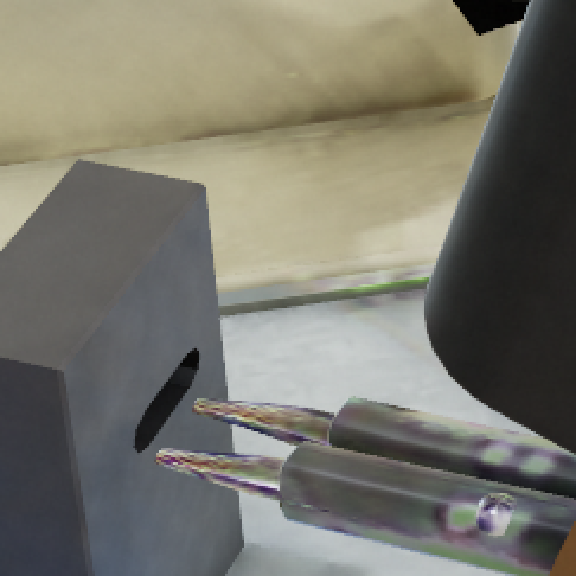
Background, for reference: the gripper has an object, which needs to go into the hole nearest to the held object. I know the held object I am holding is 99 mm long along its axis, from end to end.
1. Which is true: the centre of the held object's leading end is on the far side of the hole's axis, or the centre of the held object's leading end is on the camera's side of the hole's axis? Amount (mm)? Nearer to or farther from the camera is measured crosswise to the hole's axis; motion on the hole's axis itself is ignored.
Camera's side, 12 mm

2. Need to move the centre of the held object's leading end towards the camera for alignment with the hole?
No

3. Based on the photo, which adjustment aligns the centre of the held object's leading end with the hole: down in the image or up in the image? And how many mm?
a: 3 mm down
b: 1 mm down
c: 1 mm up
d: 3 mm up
d
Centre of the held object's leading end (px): (176, 429)
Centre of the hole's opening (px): (167, 400)
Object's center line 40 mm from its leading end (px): (499, 504)
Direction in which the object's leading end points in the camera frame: [-0.92, -0.22, 0.32]
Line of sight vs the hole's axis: 67°
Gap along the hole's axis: 7 mm
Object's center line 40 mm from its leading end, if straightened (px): (499, 501)
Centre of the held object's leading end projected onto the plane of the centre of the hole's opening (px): (123, 417)
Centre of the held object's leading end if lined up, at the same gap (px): (219, 411)
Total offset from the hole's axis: 12 mm
